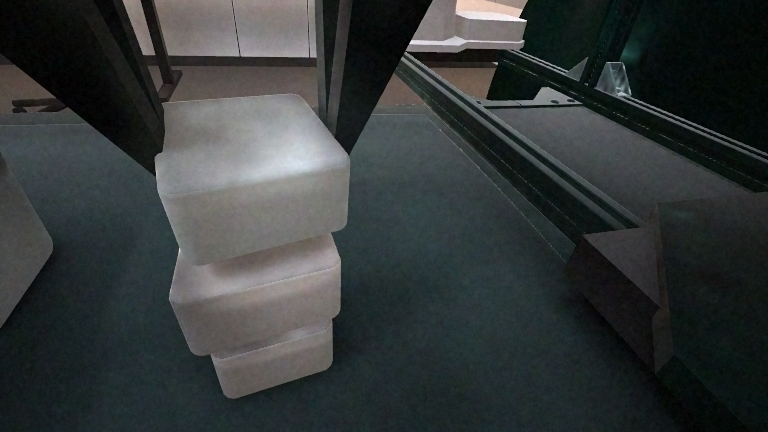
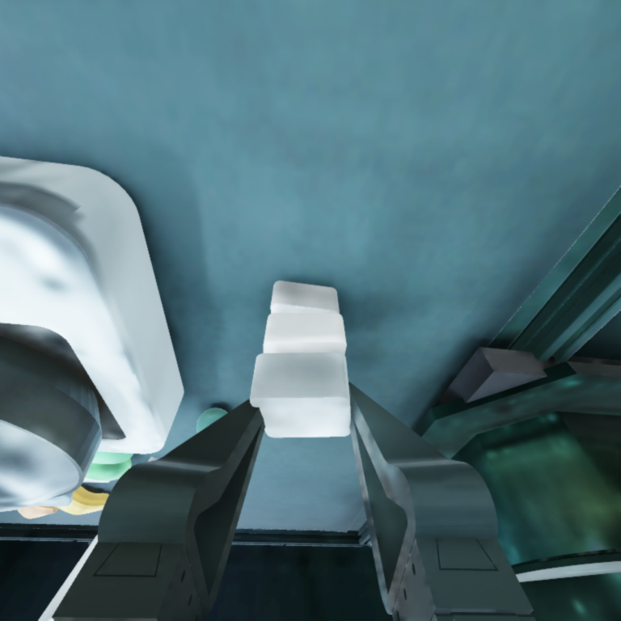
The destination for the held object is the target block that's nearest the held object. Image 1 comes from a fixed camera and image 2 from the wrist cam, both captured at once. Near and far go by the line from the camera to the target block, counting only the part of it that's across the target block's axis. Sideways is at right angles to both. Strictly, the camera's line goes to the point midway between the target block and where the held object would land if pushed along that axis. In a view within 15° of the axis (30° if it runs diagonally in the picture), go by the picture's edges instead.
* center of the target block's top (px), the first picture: (256, 233)
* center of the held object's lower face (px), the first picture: (257, 199)
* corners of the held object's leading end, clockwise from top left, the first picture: (171, 172), (303, 150), (351, 228), (186, 273)
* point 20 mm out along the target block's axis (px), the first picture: (246, 171)
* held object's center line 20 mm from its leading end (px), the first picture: (246, 136)
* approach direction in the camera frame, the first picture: [-0.08, 0.81, 0.58]
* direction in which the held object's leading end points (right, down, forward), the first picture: [-0.10, 0.74, 0.66]
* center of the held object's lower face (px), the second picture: (305, 375)
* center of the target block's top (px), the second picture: (302, 369)
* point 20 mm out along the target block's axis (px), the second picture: (301, 404)
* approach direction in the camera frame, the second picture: [-0.01, -0.65, 0.76]
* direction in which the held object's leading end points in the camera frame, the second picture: [0.01, -0.72, 0.69]
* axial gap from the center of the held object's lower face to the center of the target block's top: 7.9 mm
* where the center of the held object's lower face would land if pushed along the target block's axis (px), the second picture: (305, 362)
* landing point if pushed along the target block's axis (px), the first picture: (260, 221)
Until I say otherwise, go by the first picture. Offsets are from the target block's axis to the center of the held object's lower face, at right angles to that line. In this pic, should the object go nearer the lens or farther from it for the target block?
Nearer
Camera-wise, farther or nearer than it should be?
Farther
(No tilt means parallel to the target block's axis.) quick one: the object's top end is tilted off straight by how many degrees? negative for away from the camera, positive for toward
+6°
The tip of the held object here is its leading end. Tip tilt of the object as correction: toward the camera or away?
As correction, the tip should be tilted 6° toward the camera.
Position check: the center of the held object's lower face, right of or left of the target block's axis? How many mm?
right, 1.6 mm
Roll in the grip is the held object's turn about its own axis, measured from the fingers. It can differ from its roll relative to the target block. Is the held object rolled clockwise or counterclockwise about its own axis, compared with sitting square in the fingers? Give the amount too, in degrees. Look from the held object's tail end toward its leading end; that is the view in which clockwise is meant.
counterclockwise, 6 degrees
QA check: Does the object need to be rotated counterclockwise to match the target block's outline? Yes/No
No
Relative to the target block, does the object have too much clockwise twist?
No.
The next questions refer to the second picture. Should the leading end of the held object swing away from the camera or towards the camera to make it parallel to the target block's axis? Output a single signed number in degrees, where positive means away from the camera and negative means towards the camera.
6
